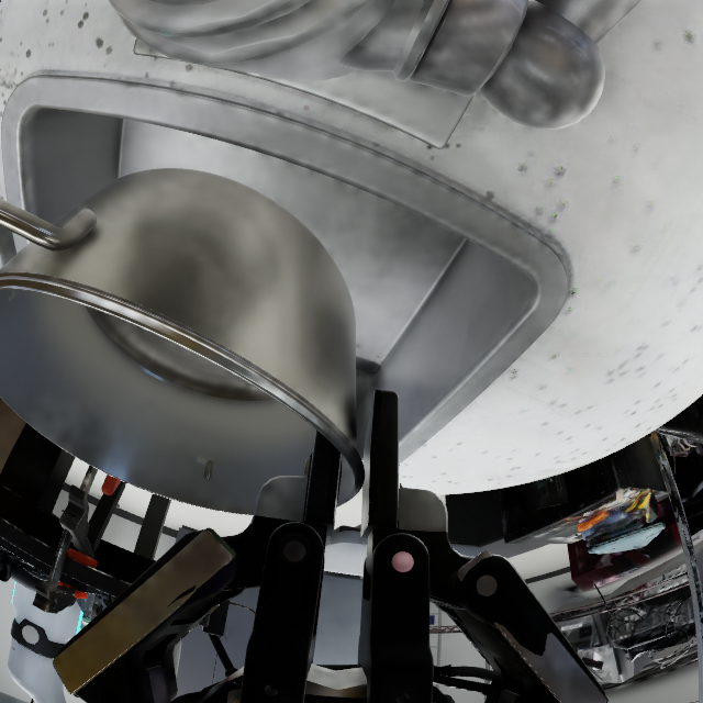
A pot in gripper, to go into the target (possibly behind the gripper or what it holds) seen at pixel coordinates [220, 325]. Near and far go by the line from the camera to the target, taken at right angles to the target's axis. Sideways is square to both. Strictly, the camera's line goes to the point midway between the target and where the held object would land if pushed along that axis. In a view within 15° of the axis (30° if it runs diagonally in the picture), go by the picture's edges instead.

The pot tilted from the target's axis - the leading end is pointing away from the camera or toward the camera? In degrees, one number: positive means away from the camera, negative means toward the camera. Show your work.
Leading end at (203, 302)
50 mm back along its center line: (152, 416)
If it were straight, that would be at (147, 408)
The difference has a component of 4.3 px away from the camera
At about 1.36 px/mm, that's 4.3 / 1.36 = 3.2 mm
Its back end leans asin(3.2 / 50) = 4° that way, so its leading end points toward the camera
Answer: -4
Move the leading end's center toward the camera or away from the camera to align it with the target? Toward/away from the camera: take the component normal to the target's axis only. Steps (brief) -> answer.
Leading end at (203, 302), target at (220, 325)
Gap along the axis ≈ 9.3 mm
Pushed straight in, it lands at (212, 288)
Its miss has a component of 28.0 px toward the camera
Scale that way ≈ 1.66 px/mm
Offset = 28.0 / 1.66 = 16.9 mm
Answer: away
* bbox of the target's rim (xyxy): [17, 104, 552, 462]
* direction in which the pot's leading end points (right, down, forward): [0.08, -0.77, 0.64]
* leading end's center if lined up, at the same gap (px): (213, 339)
